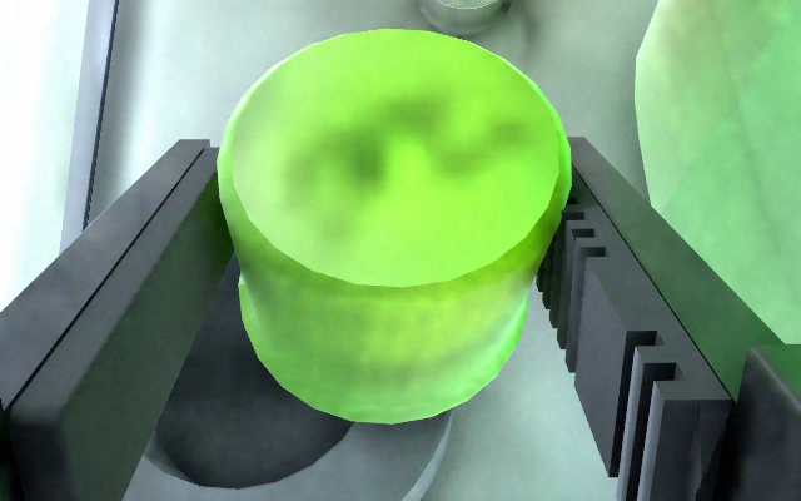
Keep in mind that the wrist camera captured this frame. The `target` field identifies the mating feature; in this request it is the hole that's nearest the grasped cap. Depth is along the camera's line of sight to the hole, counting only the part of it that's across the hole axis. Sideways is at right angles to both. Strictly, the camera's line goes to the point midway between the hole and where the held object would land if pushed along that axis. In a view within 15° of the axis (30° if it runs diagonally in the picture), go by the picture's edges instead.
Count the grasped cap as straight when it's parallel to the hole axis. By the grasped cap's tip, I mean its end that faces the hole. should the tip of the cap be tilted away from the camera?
yes
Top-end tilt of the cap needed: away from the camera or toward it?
The top end needs tilting 6° toward the camera.
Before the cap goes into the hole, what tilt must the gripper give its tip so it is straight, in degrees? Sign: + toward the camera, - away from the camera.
-6°
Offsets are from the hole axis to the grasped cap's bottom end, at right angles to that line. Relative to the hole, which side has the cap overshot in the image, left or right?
Right
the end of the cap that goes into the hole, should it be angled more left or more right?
right
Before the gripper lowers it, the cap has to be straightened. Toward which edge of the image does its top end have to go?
Left
